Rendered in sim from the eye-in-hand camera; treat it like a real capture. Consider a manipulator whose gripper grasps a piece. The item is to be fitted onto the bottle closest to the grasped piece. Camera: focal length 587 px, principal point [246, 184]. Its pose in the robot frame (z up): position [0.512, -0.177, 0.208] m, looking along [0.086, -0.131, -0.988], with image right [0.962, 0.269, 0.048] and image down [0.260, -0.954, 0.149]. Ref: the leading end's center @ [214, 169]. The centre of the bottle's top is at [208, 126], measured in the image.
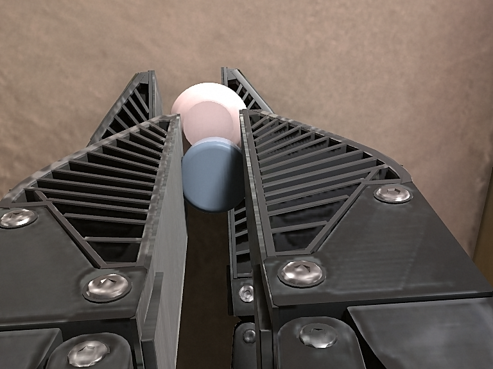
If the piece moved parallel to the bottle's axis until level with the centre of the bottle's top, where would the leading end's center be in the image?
[214, 168]
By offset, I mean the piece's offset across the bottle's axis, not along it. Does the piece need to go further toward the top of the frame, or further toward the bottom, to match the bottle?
Further toward the top
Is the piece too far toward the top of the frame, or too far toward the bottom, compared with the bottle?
Too far toward the bottom
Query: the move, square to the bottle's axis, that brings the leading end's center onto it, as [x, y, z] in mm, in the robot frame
[-4.0, 9.1, 0.0]
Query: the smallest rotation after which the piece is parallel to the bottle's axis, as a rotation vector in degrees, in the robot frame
[0, 1, 0]
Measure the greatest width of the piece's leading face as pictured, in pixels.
66 px
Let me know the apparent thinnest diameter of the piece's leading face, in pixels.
65 px
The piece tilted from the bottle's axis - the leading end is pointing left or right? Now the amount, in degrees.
right, 1°
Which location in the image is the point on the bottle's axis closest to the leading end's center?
[208, 126]
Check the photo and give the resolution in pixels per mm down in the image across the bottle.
4.4
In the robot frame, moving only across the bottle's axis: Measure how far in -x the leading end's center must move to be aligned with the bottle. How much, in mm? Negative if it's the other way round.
4.0
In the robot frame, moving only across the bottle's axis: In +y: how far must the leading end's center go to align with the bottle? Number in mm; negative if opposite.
9.1
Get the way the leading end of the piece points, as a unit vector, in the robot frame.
[0.01, 0.00, -1.00]
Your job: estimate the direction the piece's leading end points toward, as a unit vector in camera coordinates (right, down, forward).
[-0.04, -0.15, 0.99]
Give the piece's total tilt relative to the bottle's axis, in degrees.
1°
